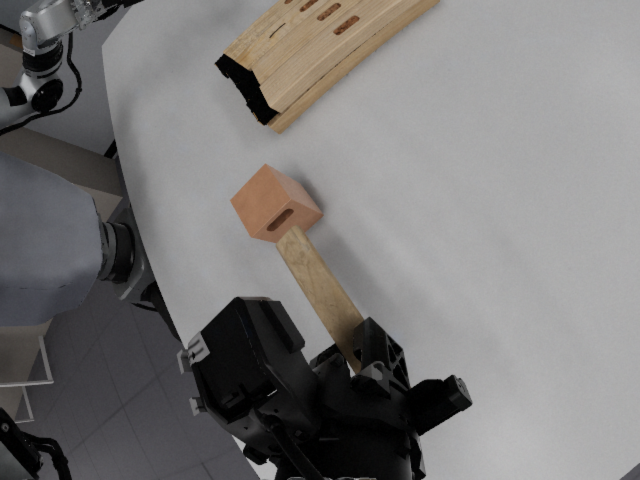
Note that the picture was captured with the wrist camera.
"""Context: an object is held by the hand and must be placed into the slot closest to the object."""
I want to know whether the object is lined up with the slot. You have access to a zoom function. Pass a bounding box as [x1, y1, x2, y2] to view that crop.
[190, 160, 380, 350]
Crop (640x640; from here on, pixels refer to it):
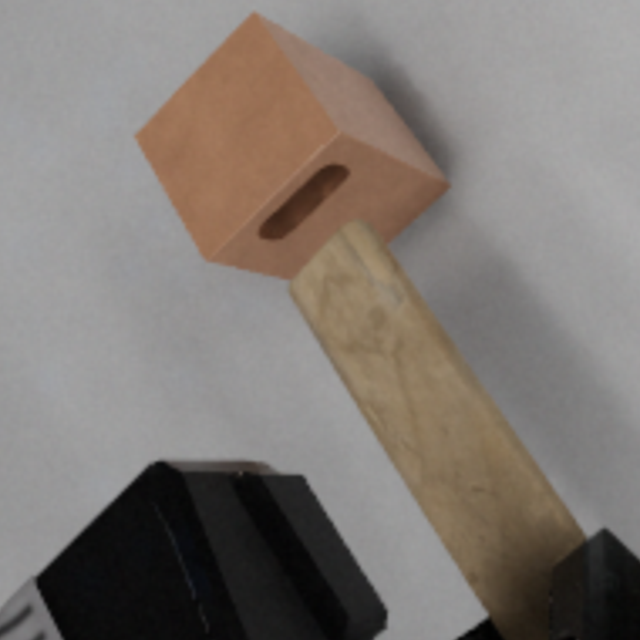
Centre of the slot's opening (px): x=303, y=202
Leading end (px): x=328, y=256
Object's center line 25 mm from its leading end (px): x=384, y=343
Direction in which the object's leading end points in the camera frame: [-0.51, -0.73, 0.45]
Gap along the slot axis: 1.76 cm
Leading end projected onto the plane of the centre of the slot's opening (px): x=290, y=197
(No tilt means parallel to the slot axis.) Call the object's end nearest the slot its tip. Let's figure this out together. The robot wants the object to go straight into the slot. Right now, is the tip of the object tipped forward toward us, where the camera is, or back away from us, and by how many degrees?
Back away from us, 5 degrees.
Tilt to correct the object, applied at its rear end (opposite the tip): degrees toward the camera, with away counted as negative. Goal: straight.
-5°
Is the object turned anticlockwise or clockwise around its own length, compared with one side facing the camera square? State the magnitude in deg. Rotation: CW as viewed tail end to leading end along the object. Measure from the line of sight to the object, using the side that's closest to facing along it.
27 degrees anticlockwise
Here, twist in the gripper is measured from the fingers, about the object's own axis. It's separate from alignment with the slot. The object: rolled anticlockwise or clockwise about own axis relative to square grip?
Anticlockwise
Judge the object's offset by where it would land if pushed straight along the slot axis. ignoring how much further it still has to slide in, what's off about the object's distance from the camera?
it's too close
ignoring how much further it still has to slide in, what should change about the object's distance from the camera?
make it farther
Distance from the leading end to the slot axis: 0.57 cm
